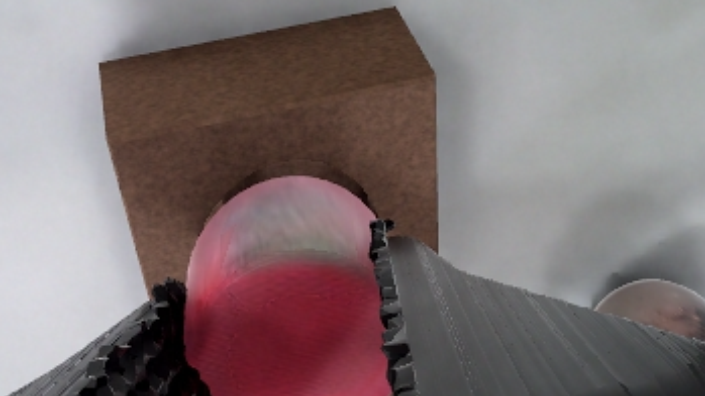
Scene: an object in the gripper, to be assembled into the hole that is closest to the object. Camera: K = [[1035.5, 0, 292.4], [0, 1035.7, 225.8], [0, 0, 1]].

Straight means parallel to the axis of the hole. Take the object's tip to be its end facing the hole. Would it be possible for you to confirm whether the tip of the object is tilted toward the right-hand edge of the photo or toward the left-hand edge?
It is tilted toward the right-hand edge.
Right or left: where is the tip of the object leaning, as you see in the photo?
right
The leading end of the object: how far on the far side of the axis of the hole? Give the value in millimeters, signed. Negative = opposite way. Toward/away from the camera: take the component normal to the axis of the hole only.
-9
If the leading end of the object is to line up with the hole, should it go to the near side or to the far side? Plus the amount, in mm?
Far side, 9 mm
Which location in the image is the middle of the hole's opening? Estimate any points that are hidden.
[288, 258]
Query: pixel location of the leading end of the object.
[290, 277]
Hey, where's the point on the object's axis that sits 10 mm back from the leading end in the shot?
[296, 331]
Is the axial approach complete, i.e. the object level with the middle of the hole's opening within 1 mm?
No
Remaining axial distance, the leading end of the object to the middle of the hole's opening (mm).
14 mm
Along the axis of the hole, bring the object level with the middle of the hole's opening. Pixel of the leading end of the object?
[271, 213]
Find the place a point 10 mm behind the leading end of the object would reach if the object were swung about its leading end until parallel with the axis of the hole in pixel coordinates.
[305, 329]
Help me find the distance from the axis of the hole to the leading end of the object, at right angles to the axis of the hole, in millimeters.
9 mm
